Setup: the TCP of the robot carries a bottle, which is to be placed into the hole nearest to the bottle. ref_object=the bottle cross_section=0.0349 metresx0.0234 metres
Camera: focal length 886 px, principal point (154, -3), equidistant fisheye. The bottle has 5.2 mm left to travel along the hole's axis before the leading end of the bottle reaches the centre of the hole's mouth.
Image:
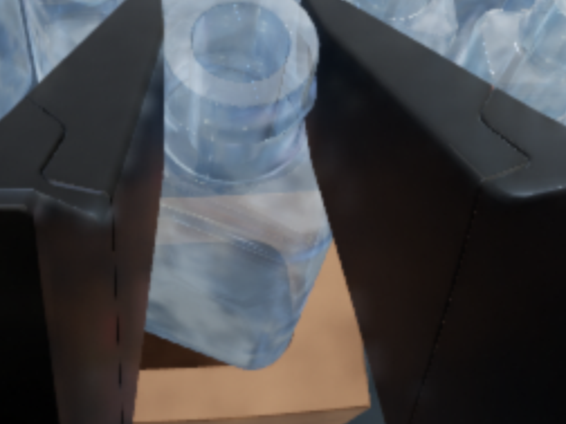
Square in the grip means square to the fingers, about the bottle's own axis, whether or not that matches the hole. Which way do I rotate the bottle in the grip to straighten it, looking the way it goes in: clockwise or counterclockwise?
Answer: counterclockwise

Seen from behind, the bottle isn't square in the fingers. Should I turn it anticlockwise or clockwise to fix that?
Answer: anticlockwise

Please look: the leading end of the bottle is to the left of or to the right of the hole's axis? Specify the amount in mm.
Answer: right, 2 mm

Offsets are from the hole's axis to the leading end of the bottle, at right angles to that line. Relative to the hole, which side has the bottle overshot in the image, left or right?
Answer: Right

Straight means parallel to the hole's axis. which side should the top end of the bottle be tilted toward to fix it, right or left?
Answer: right

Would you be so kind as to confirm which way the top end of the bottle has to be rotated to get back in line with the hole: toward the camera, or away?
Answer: Toward

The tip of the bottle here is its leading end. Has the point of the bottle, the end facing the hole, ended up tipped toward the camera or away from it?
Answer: Toward the camera

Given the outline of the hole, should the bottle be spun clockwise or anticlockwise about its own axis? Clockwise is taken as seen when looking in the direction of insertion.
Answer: anticlockwise

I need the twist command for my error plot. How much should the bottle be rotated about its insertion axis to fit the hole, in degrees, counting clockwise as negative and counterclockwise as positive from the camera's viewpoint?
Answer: 27°

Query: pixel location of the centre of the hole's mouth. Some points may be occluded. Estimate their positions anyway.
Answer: (196, 304)

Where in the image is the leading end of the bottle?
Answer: (207, 297)

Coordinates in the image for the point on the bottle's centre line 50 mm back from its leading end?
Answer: (223, 173)

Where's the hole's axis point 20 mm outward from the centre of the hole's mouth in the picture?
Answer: (204, 273)

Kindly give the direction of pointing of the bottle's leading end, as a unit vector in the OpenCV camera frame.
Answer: [0.00, 0.64, 0.77]

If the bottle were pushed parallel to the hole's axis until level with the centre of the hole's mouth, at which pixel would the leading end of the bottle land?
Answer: (205, 304)
